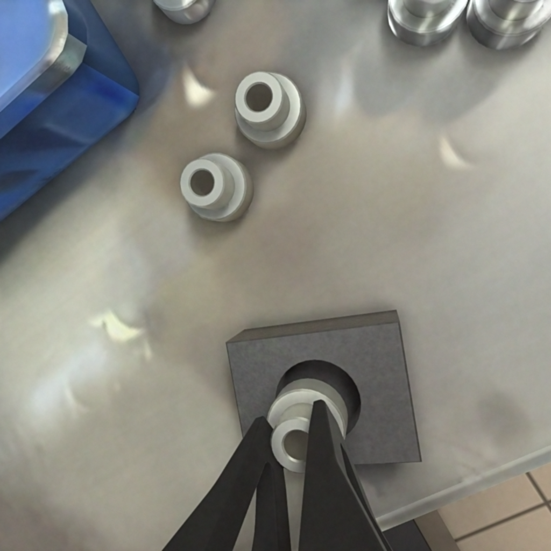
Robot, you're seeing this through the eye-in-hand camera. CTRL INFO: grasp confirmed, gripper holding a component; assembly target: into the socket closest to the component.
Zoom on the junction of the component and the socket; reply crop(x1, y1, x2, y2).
crop(220, 351, 420, 551)
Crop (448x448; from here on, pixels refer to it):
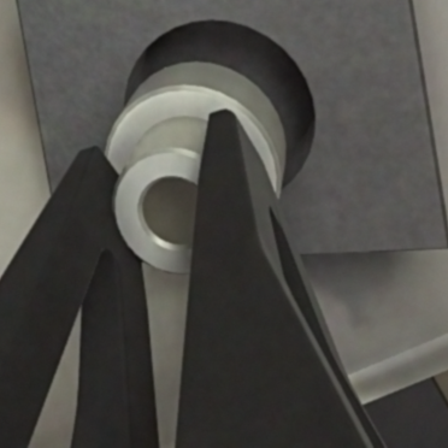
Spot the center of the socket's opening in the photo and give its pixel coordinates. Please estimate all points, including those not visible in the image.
(217, 114)
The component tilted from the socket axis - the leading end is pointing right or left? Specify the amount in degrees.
0 degrees
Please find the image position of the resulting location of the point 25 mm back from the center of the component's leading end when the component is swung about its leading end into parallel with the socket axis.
(176, 210)
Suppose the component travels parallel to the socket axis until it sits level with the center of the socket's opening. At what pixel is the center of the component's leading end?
(203, 138)
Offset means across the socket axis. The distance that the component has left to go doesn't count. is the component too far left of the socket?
yes
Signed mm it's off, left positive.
0.8 mm
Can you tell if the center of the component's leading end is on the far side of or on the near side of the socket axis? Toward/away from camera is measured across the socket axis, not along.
Far side
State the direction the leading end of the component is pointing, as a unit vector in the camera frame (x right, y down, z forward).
[0.23, -0.08, 0.97]
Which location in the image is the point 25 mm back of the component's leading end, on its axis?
(176, 210)
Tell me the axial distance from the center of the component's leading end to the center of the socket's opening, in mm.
2.0 mm
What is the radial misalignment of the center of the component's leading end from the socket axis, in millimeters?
5.4 mm
